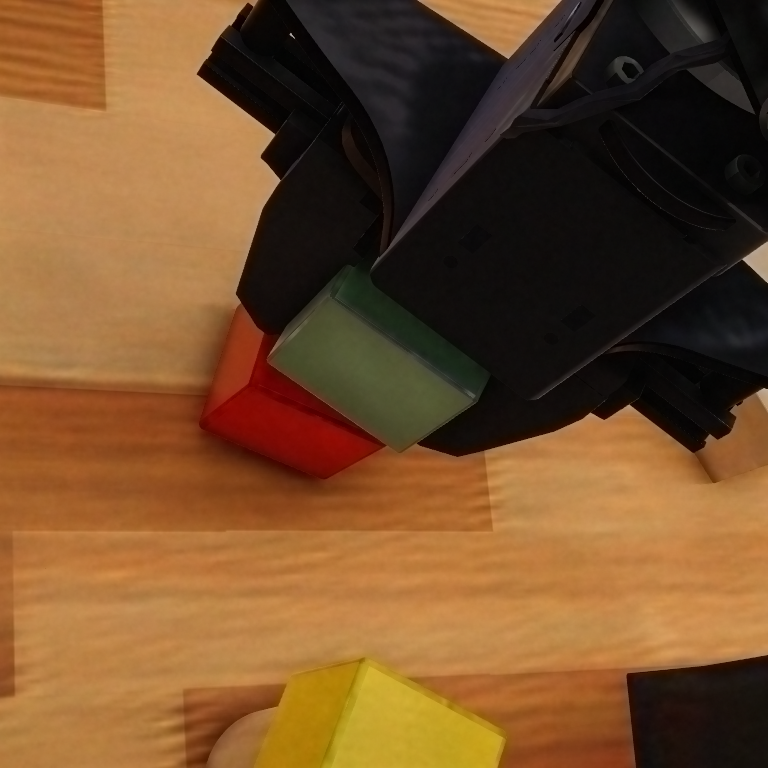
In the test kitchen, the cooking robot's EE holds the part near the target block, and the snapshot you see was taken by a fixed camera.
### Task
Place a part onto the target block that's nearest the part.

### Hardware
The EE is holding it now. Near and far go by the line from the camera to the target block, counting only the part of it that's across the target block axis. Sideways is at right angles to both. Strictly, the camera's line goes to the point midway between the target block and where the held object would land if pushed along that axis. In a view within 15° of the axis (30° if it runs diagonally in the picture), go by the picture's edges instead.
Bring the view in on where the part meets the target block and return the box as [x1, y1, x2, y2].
[90, 180, 550, 640]
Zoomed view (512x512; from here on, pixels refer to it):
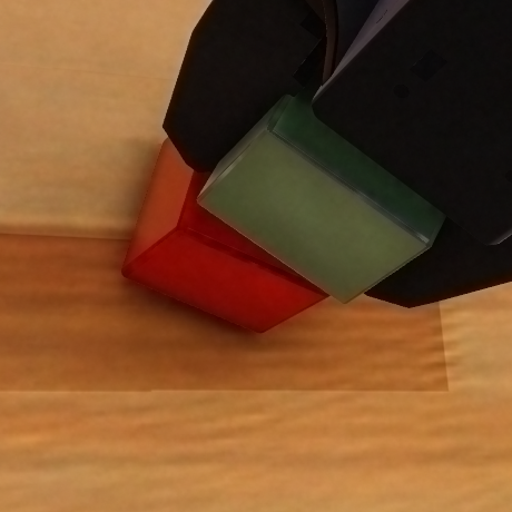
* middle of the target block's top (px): [278, 189]
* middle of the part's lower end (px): [308, 186]
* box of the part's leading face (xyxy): [192, 69, 416, 307]
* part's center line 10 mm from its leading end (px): [335, 162]
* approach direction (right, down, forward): [-0.45, 0.28, 0.85]
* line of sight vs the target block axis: 32 degrees
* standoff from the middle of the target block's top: 1.94 cm
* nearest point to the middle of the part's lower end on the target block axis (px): [329, 153]
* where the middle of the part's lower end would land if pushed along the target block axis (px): [258, 221]
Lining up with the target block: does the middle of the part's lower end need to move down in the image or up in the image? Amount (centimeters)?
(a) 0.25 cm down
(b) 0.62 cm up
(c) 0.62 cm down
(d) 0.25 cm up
d
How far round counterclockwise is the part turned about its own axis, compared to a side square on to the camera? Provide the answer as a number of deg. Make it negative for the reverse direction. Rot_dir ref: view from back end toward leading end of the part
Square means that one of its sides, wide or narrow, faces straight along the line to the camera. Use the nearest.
16
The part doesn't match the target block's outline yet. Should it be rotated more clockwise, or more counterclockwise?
It should be rotated more counterclockwise.
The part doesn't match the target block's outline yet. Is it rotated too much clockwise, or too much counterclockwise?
It's rotated too much clockwise.
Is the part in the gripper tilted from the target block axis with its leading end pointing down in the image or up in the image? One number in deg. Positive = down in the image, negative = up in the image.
4
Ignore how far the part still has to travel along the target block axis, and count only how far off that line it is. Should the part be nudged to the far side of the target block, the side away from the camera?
Yes
